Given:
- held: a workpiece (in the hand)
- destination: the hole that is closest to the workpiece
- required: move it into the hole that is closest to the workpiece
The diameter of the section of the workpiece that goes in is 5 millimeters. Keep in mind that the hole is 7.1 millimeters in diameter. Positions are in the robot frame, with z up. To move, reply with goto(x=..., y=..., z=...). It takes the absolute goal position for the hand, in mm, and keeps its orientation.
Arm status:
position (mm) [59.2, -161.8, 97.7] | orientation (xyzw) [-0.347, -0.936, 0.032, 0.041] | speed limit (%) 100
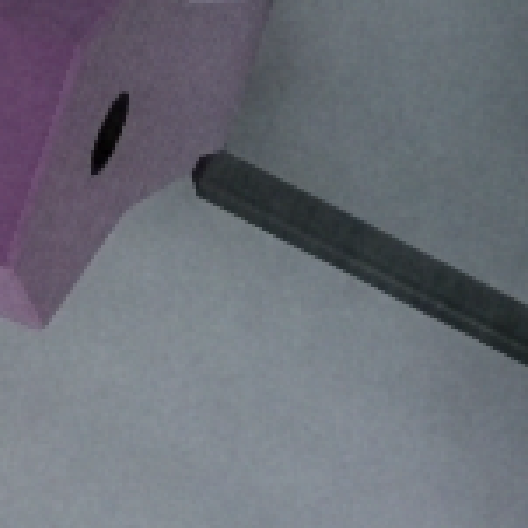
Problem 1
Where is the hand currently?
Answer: [59.2, -161.8, 97.7]
